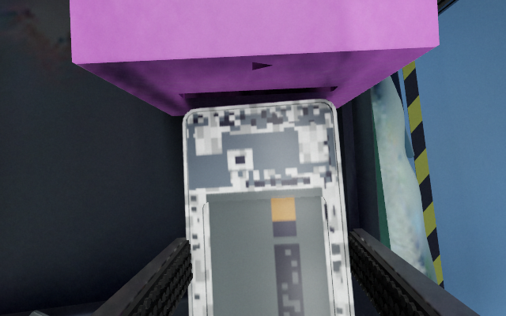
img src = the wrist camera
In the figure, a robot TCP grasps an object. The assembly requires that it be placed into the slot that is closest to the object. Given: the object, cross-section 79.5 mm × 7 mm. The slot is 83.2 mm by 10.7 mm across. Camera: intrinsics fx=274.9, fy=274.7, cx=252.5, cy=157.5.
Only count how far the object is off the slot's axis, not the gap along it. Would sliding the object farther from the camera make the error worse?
No

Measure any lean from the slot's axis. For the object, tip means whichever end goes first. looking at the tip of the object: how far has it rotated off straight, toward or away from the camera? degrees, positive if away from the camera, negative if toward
+5°

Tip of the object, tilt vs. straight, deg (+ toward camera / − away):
-5°
